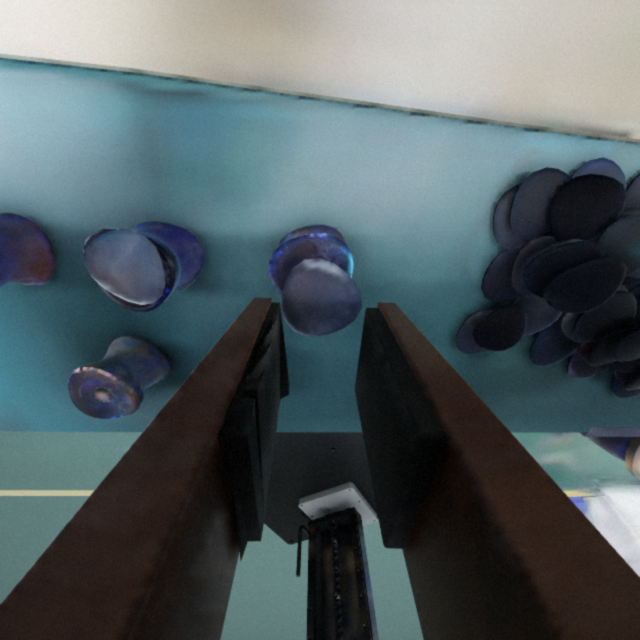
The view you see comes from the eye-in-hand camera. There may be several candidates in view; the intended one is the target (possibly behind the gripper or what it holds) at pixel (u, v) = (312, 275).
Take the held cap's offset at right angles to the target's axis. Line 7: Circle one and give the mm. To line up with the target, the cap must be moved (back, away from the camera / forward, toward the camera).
Forward, toward the camera, 4 mm
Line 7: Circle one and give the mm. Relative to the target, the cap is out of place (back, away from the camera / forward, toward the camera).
Back, away from the camera, 4 mm
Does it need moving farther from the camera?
No.
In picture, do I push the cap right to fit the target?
No
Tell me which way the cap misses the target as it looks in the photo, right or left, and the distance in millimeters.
Right, 2 millimeters
